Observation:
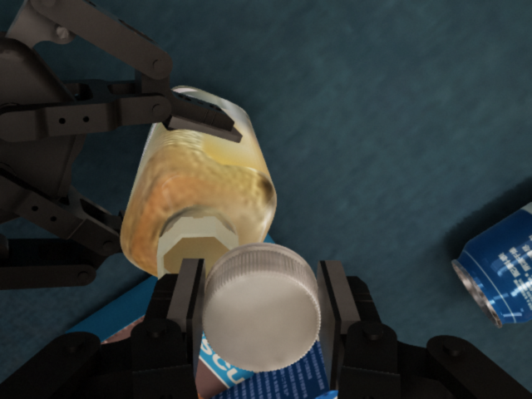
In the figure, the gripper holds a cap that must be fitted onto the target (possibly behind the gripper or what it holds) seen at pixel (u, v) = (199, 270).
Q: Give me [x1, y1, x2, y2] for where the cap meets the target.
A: [70, 79, 390, 399]
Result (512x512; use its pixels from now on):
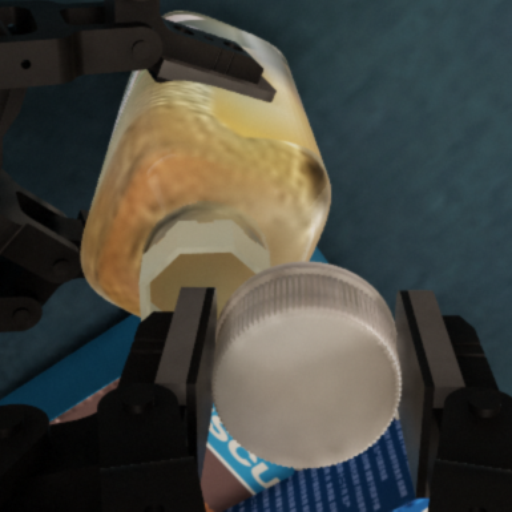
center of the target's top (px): [207, 306]
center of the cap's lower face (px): [305, 343]
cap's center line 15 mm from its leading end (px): [307, 384]
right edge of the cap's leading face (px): [396, 335]
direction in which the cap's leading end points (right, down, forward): [-0.03, -0.36, 0.93]
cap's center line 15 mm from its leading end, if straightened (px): [314, 385]
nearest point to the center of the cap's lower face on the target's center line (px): [209, 355]
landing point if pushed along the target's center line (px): [295, 295]

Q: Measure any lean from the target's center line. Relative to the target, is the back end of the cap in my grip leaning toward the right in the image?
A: No

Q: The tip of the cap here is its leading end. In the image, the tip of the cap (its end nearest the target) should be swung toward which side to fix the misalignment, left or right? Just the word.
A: left

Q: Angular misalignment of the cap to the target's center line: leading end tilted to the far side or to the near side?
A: far side
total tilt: 5°
